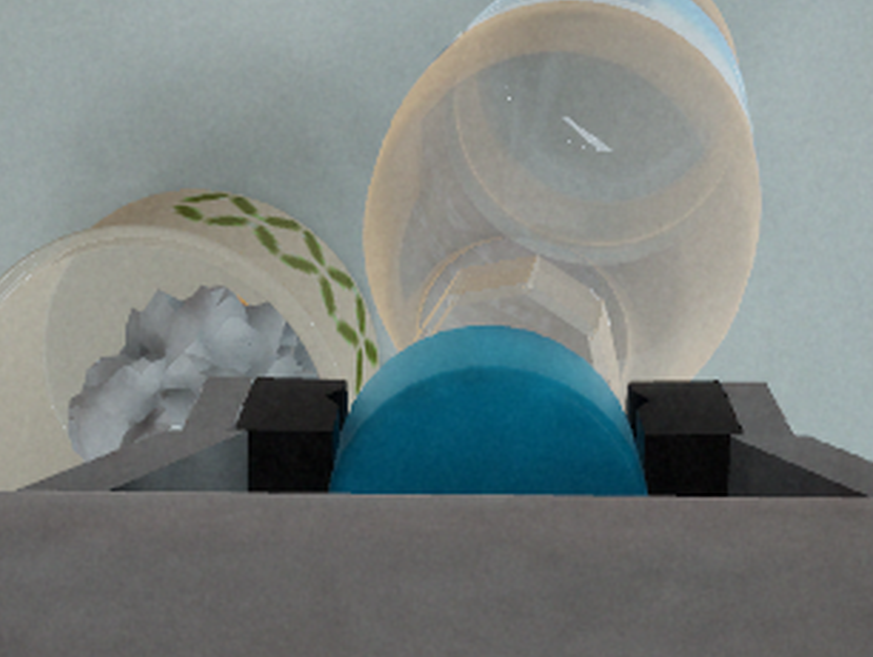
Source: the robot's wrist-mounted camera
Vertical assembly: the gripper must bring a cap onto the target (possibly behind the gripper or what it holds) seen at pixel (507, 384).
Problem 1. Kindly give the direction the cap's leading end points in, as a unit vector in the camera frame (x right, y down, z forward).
[-0.01, -0.12, 0.99]
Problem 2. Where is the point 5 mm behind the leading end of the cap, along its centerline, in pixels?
[486, 485]
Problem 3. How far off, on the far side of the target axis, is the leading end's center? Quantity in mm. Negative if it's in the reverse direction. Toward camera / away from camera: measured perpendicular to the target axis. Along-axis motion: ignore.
0
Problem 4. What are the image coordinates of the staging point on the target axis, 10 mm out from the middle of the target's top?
[496, 418]
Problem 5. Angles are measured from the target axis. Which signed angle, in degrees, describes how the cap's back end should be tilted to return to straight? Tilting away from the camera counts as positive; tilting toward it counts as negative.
+4°
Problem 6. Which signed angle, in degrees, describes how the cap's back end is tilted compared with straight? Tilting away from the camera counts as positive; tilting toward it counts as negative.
-4°
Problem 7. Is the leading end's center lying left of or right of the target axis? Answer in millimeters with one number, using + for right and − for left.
0
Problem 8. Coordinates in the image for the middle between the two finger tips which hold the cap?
[486, 441]
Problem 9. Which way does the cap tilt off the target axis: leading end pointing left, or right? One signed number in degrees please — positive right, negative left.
-7
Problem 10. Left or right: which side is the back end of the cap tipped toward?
Right
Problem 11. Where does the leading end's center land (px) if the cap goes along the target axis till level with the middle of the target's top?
[511, 384]
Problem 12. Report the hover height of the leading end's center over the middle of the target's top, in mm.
22
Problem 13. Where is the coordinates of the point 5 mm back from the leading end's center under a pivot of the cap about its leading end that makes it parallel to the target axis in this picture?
[479, 486]
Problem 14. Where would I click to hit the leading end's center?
[486, 465]
